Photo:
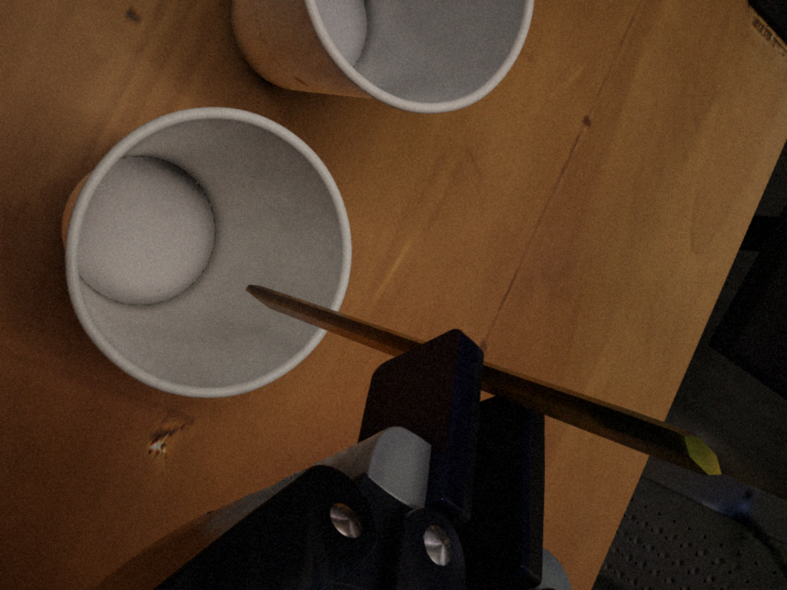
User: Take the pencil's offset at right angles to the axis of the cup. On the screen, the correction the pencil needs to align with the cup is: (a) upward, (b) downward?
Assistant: (a) upward
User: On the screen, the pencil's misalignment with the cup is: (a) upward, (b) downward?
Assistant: (b) downward
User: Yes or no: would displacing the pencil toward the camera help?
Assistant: Yes
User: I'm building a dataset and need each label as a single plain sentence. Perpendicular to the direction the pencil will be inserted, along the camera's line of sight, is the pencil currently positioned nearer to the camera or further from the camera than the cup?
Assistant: It is positioned further from the camera.
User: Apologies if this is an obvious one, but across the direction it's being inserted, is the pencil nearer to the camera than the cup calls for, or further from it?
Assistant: further
